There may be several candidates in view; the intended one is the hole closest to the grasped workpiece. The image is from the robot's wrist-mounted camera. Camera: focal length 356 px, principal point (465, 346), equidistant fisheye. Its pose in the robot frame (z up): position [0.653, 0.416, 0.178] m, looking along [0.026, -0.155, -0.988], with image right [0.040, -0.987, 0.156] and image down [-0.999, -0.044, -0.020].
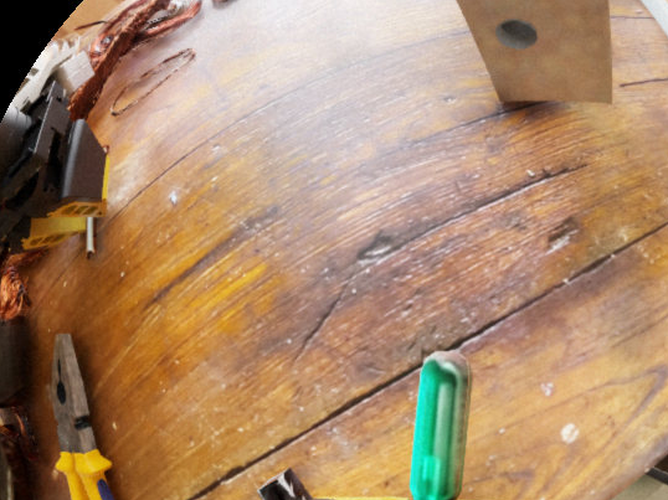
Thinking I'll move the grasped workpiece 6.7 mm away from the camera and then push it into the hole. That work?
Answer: No. That move goes the wrong way. Tilt the grasped workpiece's back end 5 degrees left and 7 degrees away from the camera, pivoting on its leading end. Shift the grasped workpiece 6.7 mm towards the camera. Then guide it straight in.
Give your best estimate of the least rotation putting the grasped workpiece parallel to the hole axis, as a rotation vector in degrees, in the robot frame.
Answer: [-1, -8, -4]
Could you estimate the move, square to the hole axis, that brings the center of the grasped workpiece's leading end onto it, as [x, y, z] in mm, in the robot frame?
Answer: [0.1, 0.6, 6.6]
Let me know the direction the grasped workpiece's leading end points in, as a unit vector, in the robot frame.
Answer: [0.99, -0.08, -0.13]
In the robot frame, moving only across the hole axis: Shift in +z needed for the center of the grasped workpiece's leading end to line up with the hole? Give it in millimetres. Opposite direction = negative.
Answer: 6.6
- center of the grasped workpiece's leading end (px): (448, 352)
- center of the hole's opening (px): (516, 34)
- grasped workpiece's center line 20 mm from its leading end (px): (443, 408)
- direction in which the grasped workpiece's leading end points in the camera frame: [0.10, -0.98, 0.17]
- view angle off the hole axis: 36 degrees
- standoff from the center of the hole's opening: 160.5 mm
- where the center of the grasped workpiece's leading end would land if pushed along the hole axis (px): (513, 43)
